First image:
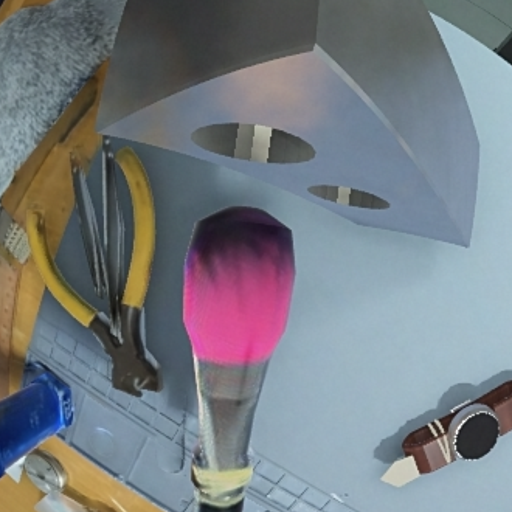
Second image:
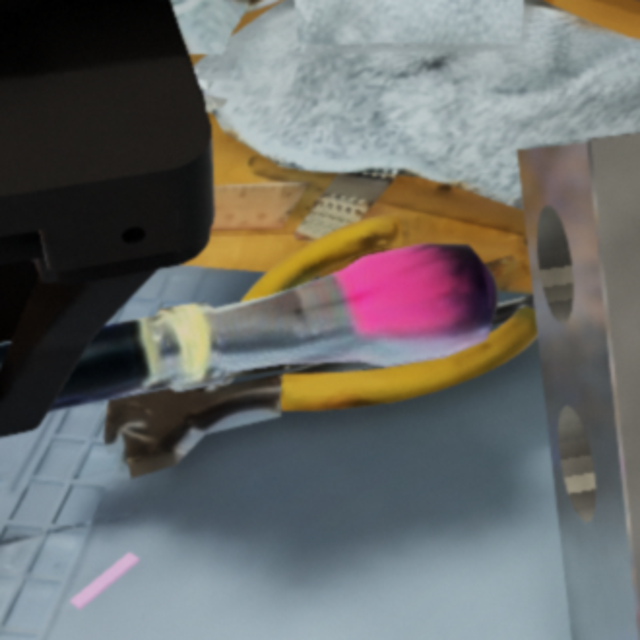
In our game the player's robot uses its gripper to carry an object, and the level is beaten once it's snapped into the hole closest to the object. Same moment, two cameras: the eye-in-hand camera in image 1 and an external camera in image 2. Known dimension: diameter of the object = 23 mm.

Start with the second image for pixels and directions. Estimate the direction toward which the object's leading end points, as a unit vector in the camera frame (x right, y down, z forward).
[0.95, -0.18, 0.25]
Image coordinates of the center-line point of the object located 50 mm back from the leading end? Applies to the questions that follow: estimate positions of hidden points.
(244, 336)
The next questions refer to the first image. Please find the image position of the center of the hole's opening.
(253, 145)
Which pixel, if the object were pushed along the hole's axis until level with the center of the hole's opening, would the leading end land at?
(253, 152)
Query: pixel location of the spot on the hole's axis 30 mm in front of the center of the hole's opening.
(231, 291)
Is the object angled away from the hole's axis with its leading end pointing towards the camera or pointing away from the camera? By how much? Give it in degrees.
away, 0.6°
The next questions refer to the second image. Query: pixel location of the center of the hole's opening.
(554, 265)
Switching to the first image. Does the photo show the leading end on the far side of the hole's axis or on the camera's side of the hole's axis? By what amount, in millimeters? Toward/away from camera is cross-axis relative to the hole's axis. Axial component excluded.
far side, 5 mm
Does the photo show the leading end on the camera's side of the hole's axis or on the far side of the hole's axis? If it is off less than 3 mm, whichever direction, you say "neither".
far side
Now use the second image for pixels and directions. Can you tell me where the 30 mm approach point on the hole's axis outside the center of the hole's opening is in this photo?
(408, 285)
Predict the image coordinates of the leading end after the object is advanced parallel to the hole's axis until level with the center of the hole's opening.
(552, 280)
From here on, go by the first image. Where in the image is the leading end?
(244, 208)
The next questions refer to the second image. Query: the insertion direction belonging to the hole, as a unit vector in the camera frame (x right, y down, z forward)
[0.97, -0.14, 0.20]
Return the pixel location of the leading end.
(491, 289)
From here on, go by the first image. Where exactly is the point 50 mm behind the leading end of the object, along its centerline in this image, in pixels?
(225, 428)
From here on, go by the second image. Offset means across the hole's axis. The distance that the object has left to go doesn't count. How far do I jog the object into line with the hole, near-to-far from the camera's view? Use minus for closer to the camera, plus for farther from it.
-3 mm
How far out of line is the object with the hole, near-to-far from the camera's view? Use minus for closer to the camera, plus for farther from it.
+3 mm
